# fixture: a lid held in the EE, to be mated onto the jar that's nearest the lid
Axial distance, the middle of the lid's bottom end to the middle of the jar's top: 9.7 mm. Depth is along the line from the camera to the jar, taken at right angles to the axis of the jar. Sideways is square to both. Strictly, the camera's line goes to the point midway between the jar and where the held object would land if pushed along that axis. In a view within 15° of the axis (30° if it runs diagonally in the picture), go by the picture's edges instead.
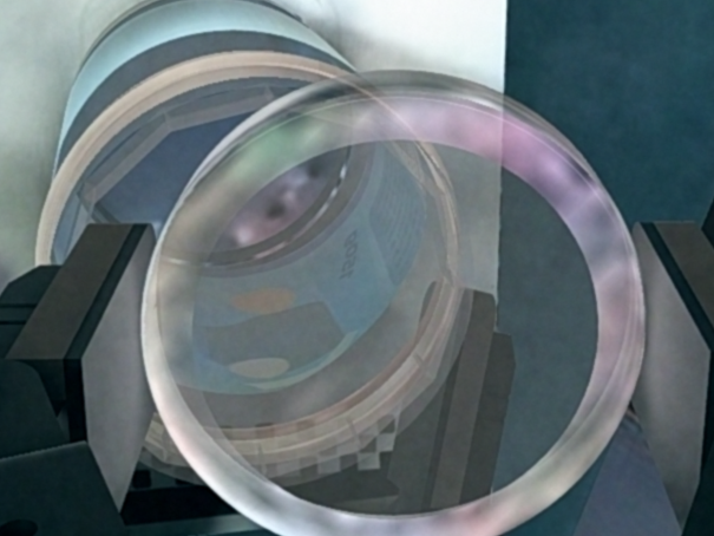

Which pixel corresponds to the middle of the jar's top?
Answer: (267, 289)

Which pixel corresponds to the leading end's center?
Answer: (396, 302)

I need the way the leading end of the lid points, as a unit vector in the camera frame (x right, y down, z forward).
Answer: [-0.09, -0.25, 0.96]

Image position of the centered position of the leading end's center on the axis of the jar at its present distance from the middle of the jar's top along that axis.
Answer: (277, 317)

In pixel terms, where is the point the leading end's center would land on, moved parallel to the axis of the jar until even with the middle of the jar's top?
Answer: (380, 276)

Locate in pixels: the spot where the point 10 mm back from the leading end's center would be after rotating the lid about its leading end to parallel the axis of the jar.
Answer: (415, 333)

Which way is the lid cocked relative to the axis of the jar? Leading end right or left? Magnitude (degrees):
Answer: 10° right

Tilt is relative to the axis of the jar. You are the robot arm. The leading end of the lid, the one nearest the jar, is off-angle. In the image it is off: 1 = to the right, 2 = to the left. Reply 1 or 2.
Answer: 1

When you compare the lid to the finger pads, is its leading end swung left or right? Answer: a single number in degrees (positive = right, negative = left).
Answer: 0
